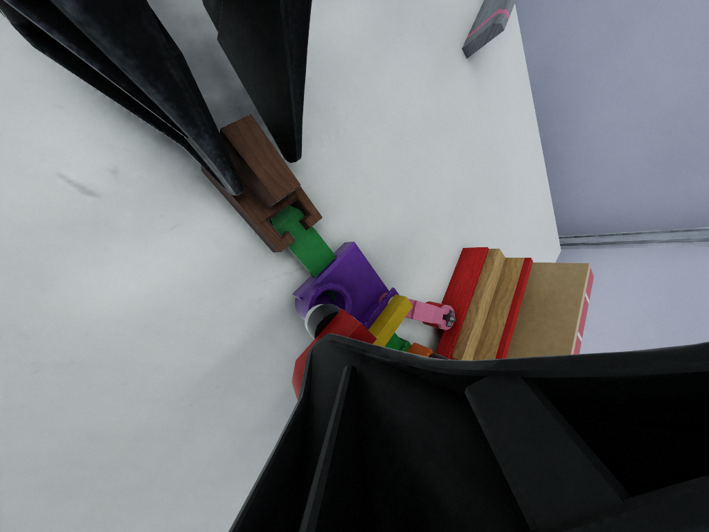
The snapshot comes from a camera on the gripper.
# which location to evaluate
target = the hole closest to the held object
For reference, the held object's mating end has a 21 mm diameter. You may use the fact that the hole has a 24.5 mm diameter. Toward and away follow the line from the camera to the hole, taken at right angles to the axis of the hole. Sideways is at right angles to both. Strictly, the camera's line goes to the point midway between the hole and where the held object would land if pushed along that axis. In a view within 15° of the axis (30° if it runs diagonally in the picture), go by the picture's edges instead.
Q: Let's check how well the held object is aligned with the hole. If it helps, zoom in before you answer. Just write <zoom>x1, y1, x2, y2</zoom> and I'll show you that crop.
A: <zoom>260, 290, 370, 400</zoom>
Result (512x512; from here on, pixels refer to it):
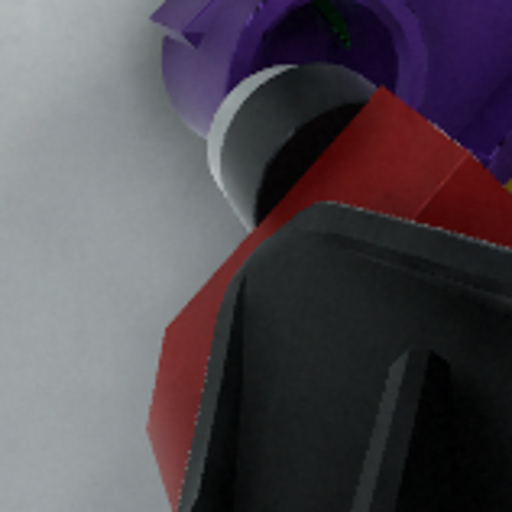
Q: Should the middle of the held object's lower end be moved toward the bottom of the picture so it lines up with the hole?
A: No
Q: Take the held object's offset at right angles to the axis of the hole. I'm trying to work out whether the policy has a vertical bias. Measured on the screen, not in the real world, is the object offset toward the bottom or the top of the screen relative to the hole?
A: Bottom
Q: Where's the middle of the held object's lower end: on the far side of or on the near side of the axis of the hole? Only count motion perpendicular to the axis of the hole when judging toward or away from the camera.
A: Near side
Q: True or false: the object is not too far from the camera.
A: True
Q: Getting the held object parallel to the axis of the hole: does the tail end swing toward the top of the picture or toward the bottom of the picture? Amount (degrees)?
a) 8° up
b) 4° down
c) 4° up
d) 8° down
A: a
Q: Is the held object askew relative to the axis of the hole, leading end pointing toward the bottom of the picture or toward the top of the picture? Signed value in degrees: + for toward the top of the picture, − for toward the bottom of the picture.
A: 8
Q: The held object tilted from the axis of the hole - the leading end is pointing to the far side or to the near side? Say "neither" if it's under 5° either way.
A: neither
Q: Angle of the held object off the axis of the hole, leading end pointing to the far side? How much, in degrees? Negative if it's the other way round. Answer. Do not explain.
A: 3
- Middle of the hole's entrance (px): (332, 80)
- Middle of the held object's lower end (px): (277, 133)
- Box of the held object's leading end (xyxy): [206, 63, 345, 202]
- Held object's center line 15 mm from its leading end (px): (313, 172)
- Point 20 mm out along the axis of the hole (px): (402, 109)
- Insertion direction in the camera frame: [-0.55, -0.03, 0.83]
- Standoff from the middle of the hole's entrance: 3.6 mm
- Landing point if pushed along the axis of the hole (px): (267, 127)
